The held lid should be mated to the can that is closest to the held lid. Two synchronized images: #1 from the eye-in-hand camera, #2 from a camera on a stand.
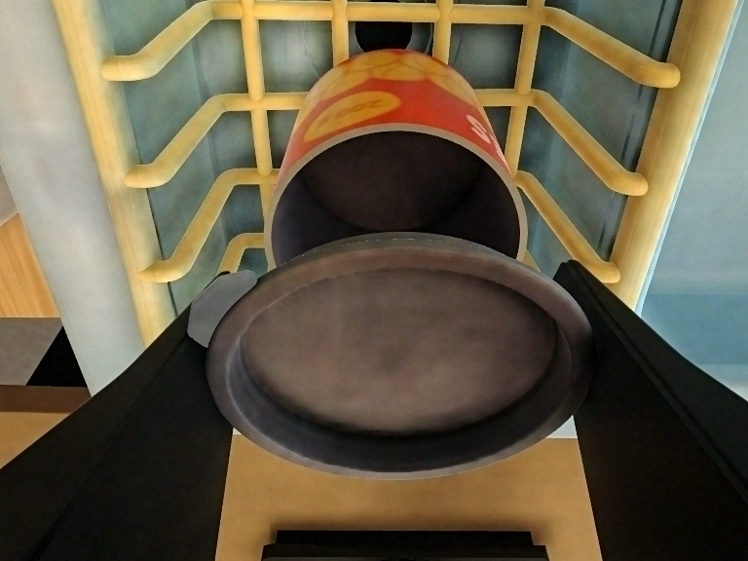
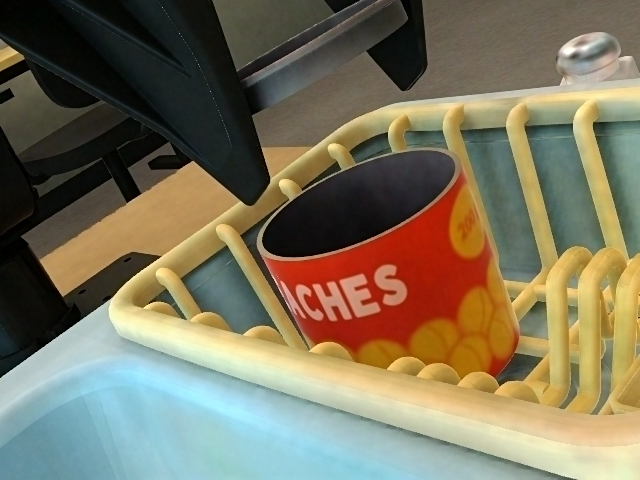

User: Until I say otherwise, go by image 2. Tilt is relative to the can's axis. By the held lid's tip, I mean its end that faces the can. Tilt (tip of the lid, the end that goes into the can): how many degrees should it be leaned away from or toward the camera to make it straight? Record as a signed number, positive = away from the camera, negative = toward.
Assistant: 7°
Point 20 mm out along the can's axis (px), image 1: [397, 298]
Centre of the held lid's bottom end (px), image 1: [398, 351]
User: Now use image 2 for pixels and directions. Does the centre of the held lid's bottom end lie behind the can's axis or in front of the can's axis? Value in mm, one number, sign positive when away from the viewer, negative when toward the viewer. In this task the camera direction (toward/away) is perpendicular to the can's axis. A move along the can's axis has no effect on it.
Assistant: -2
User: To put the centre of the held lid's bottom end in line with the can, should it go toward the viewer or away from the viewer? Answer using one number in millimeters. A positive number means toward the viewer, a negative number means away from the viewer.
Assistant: -2
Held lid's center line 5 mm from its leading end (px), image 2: [300, 55]
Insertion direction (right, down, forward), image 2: [0.39, 0.84, 0.38]
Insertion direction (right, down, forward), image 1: [0.00, -0.59, 0.81]
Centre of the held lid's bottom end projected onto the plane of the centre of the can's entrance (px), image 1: [392, 236]
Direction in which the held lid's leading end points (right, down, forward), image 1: [-0.01, -0.70, 0.71]
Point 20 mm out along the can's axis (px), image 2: [329, 138]
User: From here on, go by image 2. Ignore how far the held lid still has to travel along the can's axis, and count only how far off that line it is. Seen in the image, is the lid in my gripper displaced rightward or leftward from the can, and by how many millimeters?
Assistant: Rightward, 2 mm
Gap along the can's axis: 39 mm
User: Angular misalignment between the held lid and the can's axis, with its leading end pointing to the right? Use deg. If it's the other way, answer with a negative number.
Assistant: 5
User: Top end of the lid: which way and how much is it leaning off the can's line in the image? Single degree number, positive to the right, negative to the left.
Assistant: -5°
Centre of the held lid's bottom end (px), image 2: [309, 72]
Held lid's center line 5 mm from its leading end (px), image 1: [399, 373]
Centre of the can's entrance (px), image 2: [357, 201]
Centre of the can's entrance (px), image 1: [395, 246]
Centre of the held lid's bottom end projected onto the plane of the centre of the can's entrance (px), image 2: [365, 200]
